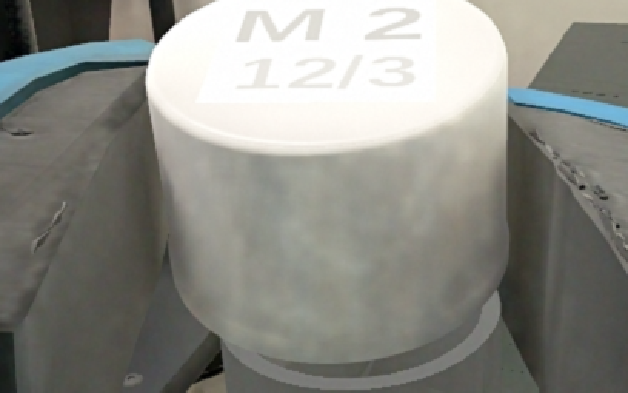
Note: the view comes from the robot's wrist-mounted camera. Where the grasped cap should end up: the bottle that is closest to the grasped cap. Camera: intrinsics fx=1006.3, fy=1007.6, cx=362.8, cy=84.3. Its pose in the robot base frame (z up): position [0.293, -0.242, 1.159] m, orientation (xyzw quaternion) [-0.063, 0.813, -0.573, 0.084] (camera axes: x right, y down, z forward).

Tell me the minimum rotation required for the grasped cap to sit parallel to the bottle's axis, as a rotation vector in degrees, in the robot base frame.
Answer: [11, 3, 0]

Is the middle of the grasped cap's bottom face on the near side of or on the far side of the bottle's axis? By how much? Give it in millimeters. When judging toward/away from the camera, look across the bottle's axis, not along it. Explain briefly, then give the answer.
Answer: Bottom at [340, 238], bottle at [359, 303]
Gap along the axis ≈ 8.2 mm
Pushed straight on, it lands at [345, 296]
Its miss has a component of 7.7 px to the far side
Scale that way ≈ 4.23 px/mm
Offset = 7.7 / 4.23 = 1.8 mm
Answer: far side, 1.8 mm

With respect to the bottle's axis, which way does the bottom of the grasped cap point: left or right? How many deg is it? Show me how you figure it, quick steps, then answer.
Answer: Bottom at [340, 238]
20 mm back along its center line: [329, 100]
If it were straight, that would be at [328, 85]
The difference has a component of 0.4 px right
At about 8.69 px/mm, that's 0.4 / 8.69 = 0.0 mm
Its tail end leans asin(0.0 / 20) = 0° that way
Answer: 0 degrees

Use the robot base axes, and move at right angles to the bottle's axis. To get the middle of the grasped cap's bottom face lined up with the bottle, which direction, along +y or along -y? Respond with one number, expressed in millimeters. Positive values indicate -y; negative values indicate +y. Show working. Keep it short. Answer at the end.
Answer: Move right ≈ 1.7 mm, along [-0.97, -0.25, 0.00]
Move to the far side ≈ -1.8 mm, along [0.25, -0.97, 0.00]
y: 1.7 × -0.25 + -1.8 × -0.97 = 1.3 mm
Answer: -1.3

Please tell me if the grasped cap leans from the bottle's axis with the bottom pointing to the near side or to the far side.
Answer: far side

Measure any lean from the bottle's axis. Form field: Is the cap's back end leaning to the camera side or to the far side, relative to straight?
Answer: The back end leans 11° to the camera side.

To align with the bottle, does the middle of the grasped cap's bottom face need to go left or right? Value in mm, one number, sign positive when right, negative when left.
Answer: +1.7

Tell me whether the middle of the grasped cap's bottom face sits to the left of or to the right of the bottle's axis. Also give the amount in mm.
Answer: left, 1.7 mm

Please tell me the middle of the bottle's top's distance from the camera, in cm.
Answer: 12.8 cm

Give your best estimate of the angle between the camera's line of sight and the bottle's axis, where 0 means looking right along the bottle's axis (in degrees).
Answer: 59 degrees

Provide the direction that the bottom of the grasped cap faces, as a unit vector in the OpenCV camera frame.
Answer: [0.05, 0.86, 0.51]

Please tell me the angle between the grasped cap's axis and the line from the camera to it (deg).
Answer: 51 degrees

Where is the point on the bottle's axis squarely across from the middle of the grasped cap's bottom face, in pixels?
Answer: [354, 244]
